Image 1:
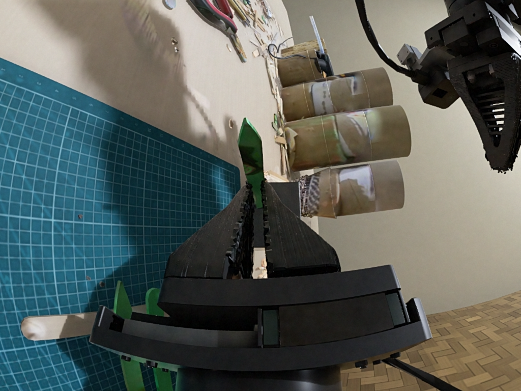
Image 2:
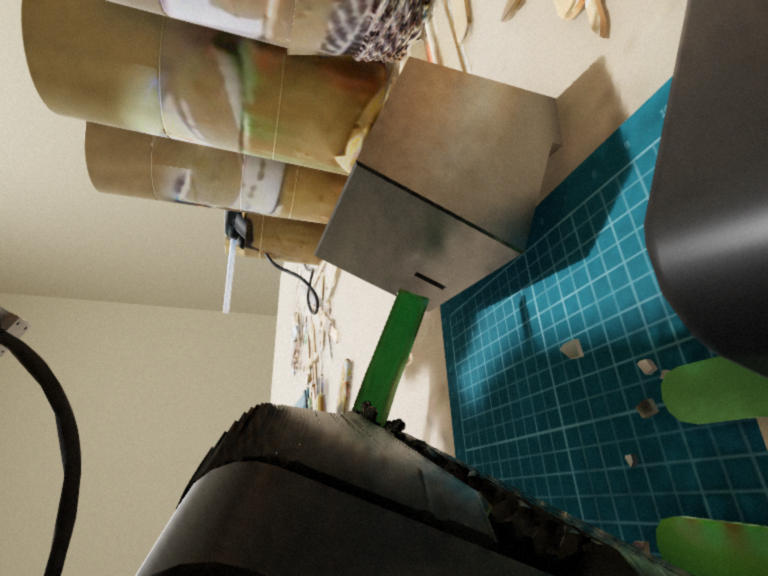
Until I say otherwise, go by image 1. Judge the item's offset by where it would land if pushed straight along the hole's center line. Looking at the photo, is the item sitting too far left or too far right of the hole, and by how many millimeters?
Too far right, 3.6 mm

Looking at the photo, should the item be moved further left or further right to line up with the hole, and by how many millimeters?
Further left, 3.6 mm

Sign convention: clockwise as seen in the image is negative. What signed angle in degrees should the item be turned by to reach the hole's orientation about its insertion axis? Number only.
-11.3

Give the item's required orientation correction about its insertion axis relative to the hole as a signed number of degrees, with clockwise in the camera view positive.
11.3°

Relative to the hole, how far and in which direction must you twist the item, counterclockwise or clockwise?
Twist it 11.3° clockwise.

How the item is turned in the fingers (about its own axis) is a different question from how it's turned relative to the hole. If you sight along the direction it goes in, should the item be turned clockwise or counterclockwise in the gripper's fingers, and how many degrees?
Clockwise, 8.7 degrees

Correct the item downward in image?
No

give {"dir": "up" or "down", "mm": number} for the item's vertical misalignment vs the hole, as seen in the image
{"dir": "down", "mm": 1.3}

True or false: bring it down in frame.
False
